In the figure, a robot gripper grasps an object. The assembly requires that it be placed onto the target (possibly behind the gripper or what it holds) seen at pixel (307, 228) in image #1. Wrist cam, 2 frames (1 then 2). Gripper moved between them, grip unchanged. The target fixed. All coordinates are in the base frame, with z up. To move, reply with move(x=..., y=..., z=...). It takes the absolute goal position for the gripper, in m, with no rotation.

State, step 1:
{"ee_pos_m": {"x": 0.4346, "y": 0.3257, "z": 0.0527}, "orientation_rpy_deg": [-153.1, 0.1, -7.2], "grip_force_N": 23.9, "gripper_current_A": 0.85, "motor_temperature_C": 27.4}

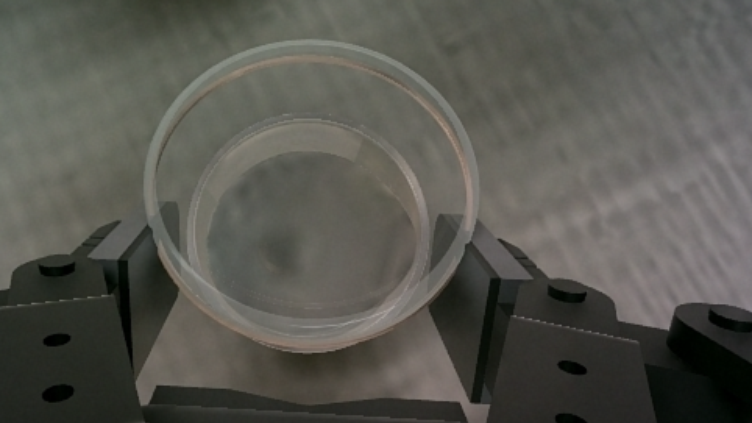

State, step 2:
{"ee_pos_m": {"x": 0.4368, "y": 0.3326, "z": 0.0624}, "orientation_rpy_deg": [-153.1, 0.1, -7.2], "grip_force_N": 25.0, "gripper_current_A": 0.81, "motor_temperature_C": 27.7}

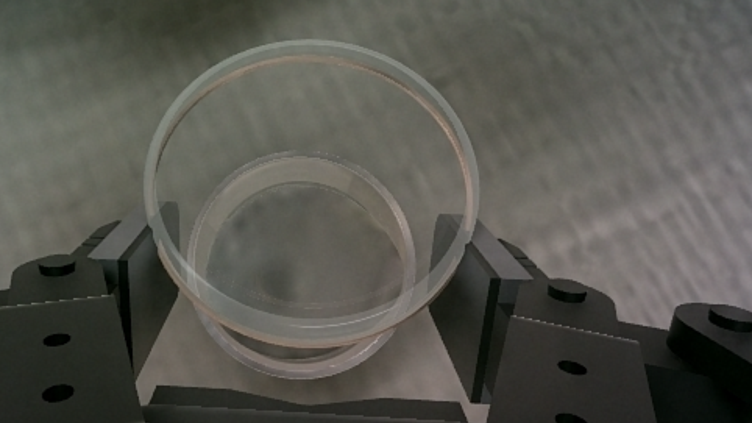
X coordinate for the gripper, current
0.4368
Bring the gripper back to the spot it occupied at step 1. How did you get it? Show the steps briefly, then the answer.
Now at {"x": 0.4368, "y": 0.3326, "z": 0.0624}
Move by {"x": -0.0022, "y": -0.0069, "z": -0.0097}
x: 0.4368 - 0.0022 = 0.4346
y: 0.3326 - 0.0069 = 0.3257
z: 0.0624 - 0.0097 = 0.0527
So: move(x=0.4346, y=0.3257, z=0.0527)
